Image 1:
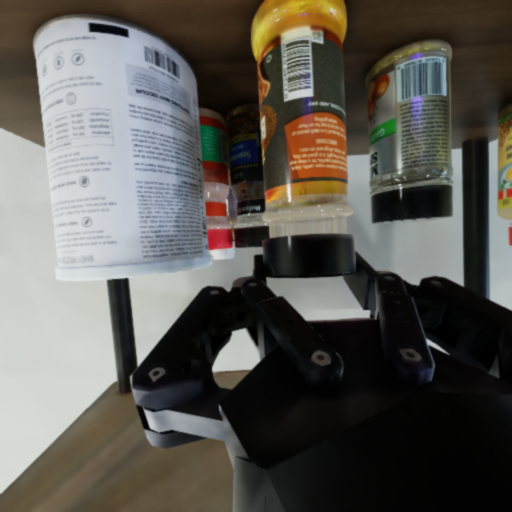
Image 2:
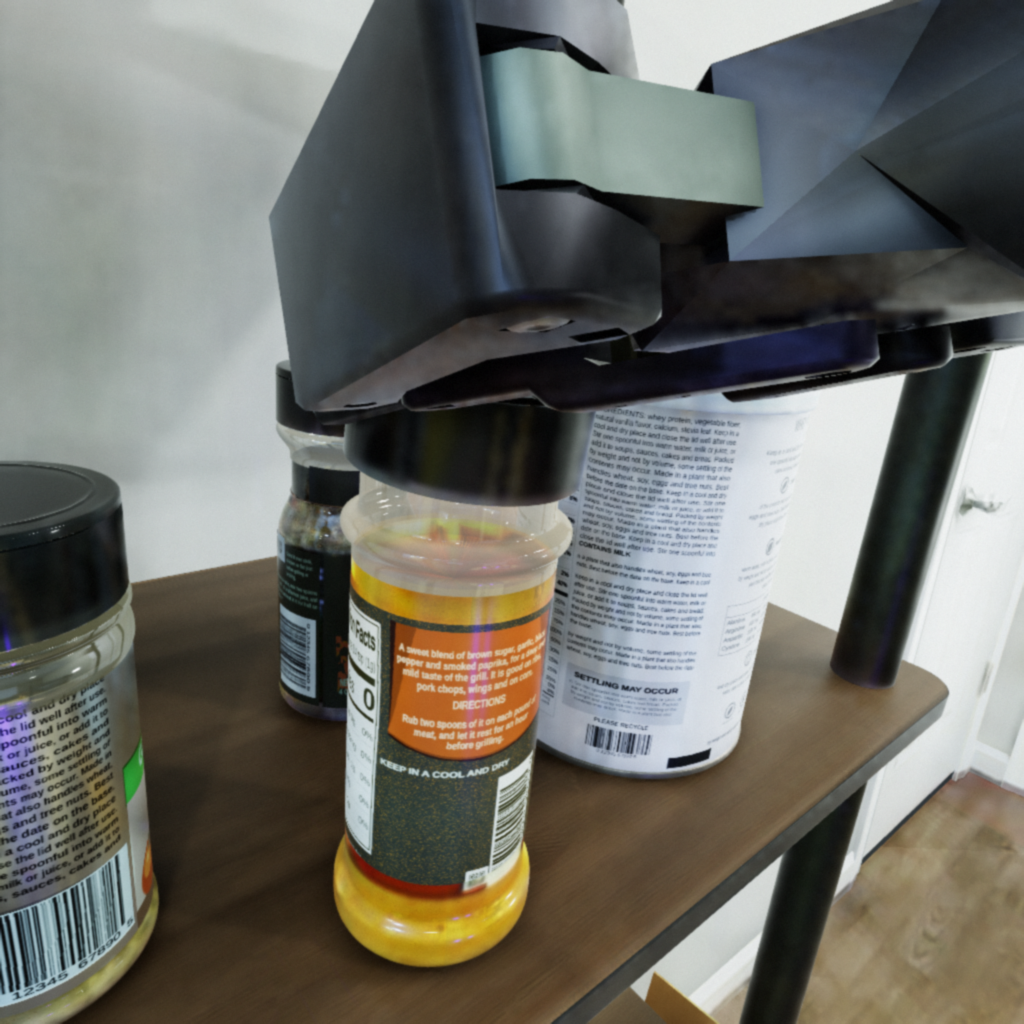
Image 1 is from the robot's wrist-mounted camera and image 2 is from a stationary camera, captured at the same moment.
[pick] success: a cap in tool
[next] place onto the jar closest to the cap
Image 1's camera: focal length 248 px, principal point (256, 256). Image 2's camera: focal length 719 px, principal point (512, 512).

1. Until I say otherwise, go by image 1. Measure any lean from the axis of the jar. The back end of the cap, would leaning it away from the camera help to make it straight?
Yes
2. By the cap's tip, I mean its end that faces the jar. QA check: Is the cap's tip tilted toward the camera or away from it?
The tip is tilted 5° away from the camera.
